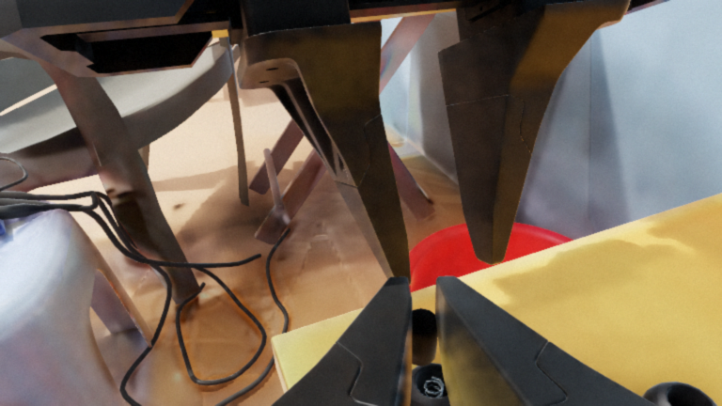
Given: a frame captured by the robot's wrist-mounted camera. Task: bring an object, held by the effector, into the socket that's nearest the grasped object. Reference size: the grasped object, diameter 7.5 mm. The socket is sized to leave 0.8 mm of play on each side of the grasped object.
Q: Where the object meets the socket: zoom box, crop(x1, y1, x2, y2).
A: crop(360, 246, 520, 406)
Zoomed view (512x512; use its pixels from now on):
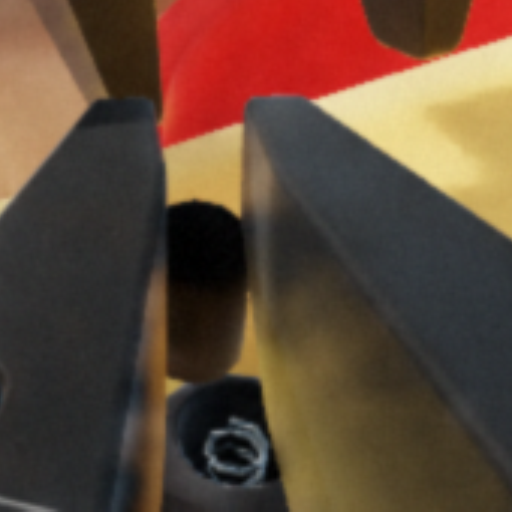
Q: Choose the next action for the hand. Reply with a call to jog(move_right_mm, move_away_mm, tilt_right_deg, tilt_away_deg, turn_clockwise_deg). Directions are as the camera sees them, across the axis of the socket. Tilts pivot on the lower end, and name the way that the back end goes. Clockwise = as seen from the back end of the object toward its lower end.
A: jog(3.8, -1.6, -1, 9, 0)
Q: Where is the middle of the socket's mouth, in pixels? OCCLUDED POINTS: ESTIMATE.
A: (238, 432)
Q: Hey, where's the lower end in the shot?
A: (191, 341)
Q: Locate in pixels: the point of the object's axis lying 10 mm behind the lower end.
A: (197, 262)
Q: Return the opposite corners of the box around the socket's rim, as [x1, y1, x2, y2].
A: [178, 384, 297, 485]
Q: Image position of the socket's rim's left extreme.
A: (177, 426)
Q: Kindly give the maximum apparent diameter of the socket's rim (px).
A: 121
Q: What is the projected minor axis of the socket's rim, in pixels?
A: 98
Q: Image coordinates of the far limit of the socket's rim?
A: (239, 384)
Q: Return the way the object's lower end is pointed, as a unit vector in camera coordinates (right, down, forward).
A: [0.04, 0.76, 0.65]
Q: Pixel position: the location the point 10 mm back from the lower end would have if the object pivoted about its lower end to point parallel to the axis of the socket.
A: (195, 245)
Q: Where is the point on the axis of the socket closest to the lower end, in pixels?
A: (242, 363)
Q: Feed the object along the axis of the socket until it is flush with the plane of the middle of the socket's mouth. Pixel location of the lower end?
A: (189, 410)
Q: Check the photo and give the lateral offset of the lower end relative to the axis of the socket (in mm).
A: 4.1
